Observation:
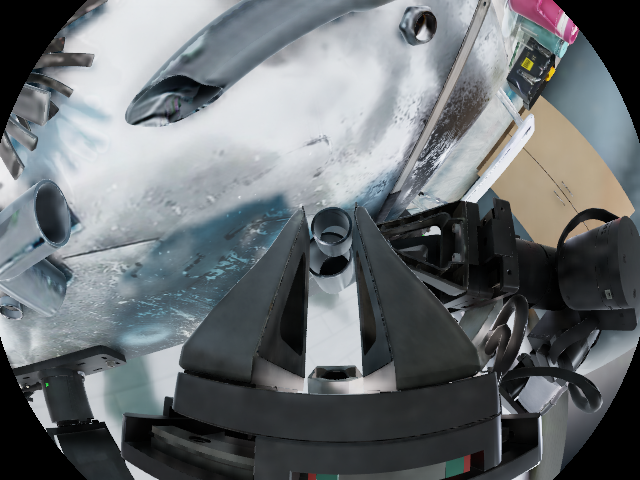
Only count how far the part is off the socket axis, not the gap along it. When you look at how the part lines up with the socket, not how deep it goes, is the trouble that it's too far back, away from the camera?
Yes
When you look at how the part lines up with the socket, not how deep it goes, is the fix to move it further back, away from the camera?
No
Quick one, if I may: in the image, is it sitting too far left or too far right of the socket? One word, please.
right
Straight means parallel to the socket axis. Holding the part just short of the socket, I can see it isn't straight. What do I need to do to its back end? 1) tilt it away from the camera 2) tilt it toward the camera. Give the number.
1
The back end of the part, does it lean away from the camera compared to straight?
No
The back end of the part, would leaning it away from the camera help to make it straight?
Yes
